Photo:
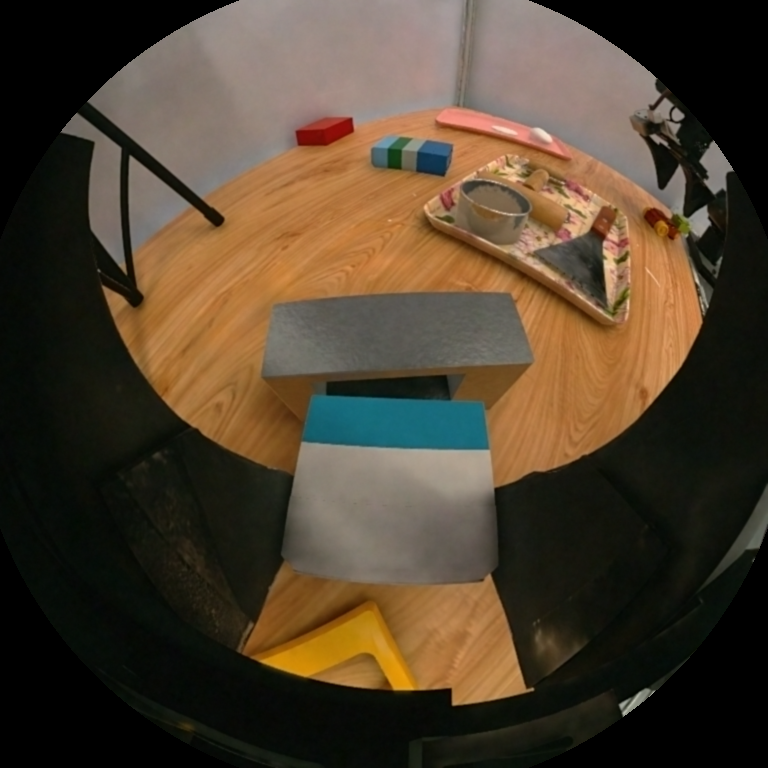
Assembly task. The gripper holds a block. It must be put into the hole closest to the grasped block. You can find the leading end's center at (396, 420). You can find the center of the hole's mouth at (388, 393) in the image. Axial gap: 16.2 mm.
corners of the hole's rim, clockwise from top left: (309, 382), (466, 373), (450, 401), (325, 409)
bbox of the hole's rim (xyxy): [309, 373, 466, 409]
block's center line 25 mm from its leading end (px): (394, 479)
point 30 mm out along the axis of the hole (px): (393, 458)
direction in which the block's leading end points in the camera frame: [0.06, -0.81, 0.59]
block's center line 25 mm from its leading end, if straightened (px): (401, 482)
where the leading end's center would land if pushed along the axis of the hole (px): (393, 383)

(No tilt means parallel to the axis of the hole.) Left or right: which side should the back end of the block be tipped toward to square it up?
Right

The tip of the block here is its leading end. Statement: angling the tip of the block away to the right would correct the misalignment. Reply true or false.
false

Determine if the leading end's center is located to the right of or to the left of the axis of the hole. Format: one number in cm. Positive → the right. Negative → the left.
0.27

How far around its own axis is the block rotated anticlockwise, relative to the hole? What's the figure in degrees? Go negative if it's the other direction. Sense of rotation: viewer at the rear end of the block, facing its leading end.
-0.1

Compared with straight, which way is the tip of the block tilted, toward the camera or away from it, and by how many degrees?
Away from the camera, 12.4°

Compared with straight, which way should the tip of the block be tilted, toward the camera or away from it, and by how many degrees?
Toward the camera, 12.4°

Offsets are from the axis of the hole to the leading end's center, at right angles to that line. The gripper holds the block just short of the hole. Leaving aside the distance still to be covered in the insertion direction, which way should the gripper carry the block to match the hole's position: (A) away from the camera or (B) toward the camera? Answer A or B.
A
